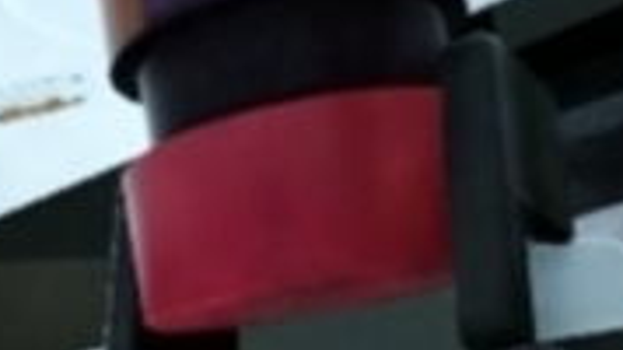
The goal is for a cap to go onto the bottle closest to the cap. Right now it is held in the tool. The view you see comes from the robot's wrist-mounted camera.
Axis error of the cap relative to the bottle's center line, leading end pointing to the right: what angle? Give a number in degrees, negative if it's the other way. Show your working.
Leading end at x=307, y=149
20 mm back along its center line: x=335, y=297
If it were straight, that would be at x=337, y=297
The difference has a component of 2.1 px to the left
At about 7.72 px/mm, that's 2.1 / 7.72 = 0.3 mm
Its tail end leans asin(0.3 / 20) = 1° that way, so its leading end points to the right
=> 1

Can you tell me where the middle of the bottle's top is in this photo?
x=306, y=132

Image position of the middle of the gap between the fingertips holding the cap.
x=325, y=114

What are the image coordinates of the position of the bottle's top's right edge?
x=461, y=99

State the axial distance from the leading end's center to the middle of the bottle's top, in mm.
2.4

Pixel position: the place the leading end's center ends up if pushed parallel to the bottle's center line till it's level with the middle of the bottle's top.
x=303, y=133
